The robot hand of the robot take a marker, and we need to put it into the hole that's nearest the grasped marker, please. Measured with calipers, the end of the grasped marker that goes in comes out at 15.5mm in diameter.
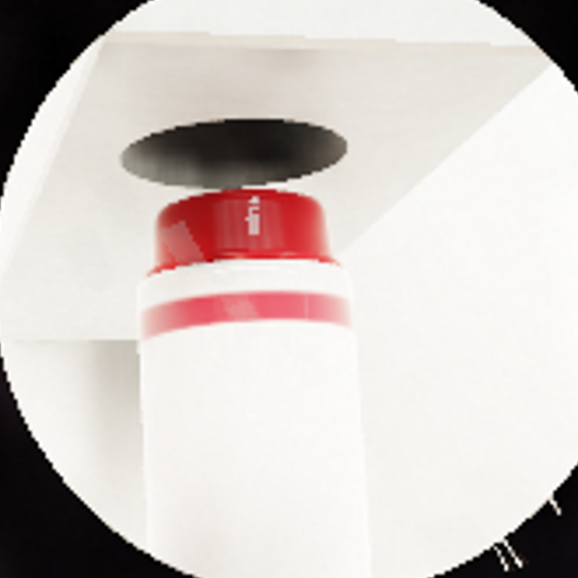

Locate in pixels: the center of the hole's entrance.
(234, 155)

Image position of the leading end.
(240, 207)

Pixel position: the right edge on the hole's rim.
(348, 148)

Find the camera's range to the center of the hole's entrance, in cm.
12.2 cm

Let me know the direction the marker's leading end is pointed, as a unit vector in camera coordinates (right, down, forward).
[-0.07, -0.98, 0.20]

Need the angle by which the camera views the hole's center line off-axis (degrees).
72°

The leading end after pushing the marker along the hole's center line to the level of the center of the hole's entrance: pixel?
(238, 169)

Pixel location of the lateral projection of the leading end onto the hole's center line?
(237, 194)

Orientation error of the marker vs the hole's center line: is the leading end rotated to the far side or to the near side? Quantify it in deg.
Near side, 1°

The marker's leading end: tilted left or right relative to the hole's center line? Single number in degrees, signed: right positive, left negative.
0

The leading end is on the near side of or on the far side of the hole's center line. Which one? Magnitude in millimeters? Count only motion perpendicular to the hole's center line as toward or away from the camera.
Far side, 3.4 mm

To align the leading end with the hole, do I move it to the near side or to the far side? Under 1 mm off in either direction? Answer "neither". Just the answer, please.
Near side
